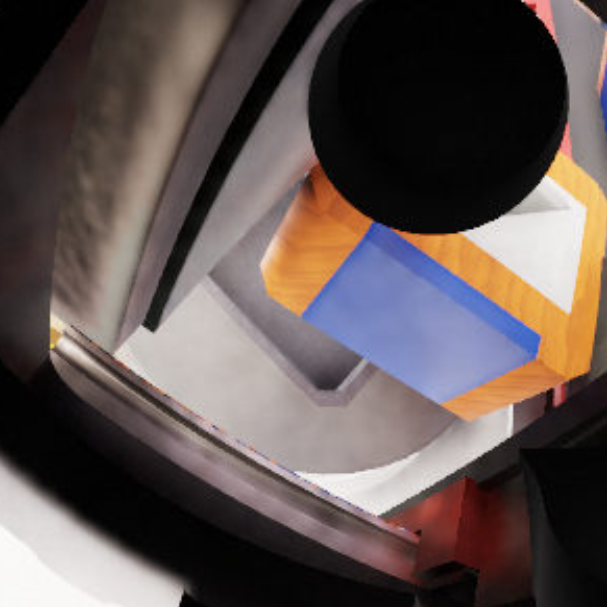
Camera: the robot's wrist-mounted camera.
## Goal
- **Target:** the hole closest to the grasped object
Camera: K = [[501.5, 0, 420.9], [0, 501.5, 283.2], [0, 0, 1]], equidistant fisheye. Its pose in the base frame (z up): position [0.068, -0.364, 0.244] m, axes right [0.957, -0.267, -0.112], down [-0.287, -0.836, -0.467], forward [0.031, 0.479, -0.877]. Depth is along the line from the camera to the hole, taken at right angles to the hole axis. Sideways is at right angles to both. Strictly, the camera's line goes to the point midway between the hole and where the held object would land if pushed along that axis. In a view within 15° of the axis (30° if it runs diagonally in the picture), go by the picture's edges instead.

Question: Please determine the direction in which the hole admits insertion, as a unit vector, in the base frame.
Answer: [-0.61, 0.10, -0.78]
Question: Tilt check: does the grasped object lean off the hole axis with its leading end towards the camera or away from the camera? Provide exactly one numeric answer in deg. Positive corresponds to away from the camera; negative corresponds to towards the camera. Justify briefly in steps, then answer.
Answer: If it were straight, the grasped object would be seen about 46° from end-on
It's seen about 43° from end-on
Its back end leans 46 - 43 = 3° towards the camera, so its leading end points away from the camera
So: 3
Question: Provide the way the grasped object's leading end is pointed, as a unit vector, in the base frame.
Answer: [-0.58, 0.13, -0.81]
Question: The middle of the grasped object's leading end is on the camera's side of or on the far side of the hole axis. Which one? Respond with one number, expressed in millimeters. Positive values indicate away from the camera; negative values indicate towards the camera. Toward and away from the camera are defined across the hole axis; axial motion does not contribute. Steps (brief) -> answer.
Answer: Leading end at (419, 262), hole at (319, 256)
Gap along the axis ≈ 31.1 mm
Pushed straight in, it lands at (363, 314)
Its miss has a component of 13.8 px towards the camera
Scale that way ≈ 2.67 px/mm
Offset = 13.8 / 2.67 = 5.2 mm
So: -5.2
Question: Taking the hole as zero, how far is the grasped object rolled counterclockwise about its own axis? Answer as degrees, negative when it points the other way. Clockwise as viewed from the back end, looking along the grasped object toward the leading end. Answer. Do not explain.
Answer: 14
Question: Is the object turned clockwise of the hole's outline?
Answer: No.
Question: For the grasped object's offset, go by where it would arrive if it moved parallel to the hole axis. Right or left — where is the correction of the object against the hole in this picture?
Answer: Left
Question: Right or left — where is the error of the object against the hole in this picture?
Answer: Right
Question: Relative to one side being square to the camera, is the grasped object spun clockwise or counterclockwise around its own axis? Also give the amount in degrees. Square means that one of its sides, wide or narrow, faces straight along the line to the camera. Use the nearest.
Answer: Counterclockwise, 16°
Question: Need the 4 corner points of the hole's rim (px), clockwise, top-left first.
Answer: (170, 233), (314, 147), (442, 276), (332, 403)
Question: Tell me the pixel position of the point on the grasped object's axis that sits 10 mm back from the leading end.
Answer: (440, 242)
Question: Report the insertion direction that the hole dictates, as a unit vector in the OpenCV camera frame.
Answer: [-0.53, 0.46, 0.72]
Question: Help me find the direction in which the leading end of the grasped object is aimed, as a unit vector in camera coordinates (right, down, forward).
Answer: [-0.50, 0.43, 0.75]
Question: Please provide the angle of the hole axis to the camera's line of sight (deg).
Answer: 39°
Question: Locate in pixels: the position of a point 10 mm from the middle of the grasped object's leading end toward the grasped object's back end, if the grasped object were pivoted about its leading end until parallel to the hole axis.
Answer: (441, 241)
